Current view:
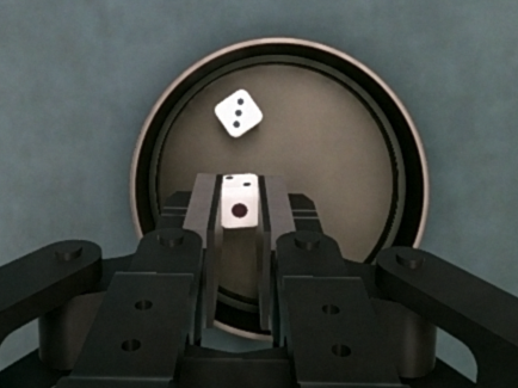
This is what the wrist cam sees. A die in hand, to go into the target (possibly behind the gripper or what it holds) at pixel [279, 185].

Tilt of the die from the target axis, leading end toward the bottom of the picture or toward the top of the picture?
Up

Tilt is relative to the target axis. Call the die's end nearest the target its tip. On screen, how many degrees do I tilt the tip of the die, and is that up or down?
20°, down

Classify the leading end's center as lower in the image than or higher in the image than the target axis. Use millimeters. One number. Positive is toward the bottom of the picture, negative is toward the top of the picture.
+1

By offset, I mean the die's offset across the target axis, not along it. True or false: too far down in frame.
True
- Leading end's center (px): (240, 190)
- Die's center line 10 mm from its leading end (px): (239, 208)
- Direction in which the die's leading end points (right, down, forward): [0.01, -0.25, 0.97]
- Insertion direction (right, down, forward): [0.00, 0.10, 1.00]
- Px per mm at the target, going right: 3.6

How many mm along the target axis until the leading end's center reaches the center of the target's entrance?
Can't tell exactly when looking along the axis: probably 0 to 8 mm. A side view would help.
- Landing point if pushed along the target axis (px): (240, 189)
